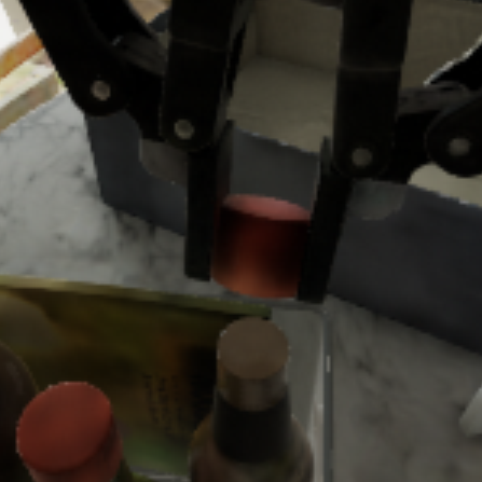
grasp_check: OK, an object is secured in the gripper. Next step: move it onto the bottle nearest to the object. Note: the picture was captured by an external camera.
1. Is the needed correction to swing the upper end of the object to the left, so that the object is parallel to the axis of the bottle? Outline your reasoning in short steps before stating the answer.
Lower end at [256, 279]
10 mm back along its center line: [263, 242]
If it were straight, that would be at [256, 253]
The difference has a component of 6.3 px to the right
At about 3.96 px/mm, that's 6.3 / 3.96 = 1.6 mm
Its upper end leans asin(1.6 / 10) = 9° that way, so its lower end points to the left
Answer: yes

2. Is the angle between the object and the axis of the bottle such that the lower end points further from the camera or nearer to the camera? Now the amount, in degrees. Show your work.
If it were straight, the object would be seen about 38° from end-on
It's seen about 70° from end-on
Its upper end leans 70 - 38 = 32° further from the camera, so its lower end points nearer to the camera
Answer: 32° nearer
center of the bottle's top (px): [253, 347]
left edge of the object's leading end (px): [208, 270]
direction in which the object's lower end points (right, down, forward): [-0.16, 0.97, 0.19]
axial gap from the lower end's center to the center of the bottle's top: 31.8 mm
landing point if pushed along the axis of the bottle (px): [255, 347]
